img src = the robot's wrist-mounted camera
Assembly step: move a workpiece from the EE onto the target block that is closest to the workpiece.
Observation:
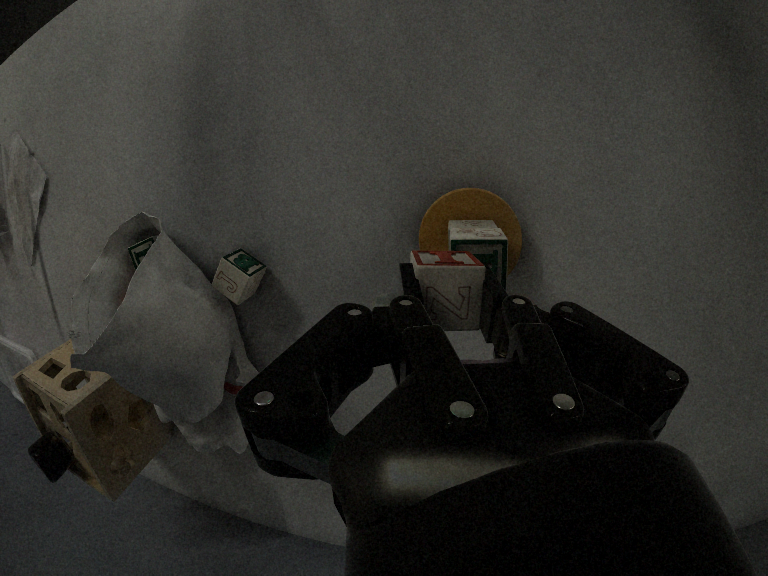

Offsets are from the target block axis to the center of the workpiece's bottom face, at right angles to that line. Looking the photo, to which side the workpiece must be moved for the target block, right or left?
Right
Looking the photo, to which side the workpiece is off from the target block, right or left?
Left
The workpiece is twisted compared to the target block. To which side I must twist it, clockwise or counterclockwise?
Counterclockwise
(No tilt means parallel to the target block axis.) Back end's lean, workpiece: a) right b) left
a
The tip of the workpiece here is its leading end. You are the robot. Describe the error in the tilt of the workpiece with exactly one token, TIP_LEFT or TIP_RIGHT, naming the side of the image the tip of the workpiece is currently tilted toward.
TIP_LEFT
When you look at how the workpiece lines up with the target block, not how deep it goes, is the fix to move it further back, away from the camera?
No
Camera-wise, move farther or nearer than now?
Nearer
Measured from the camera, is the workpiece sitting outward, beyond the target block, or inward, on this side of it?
Outward
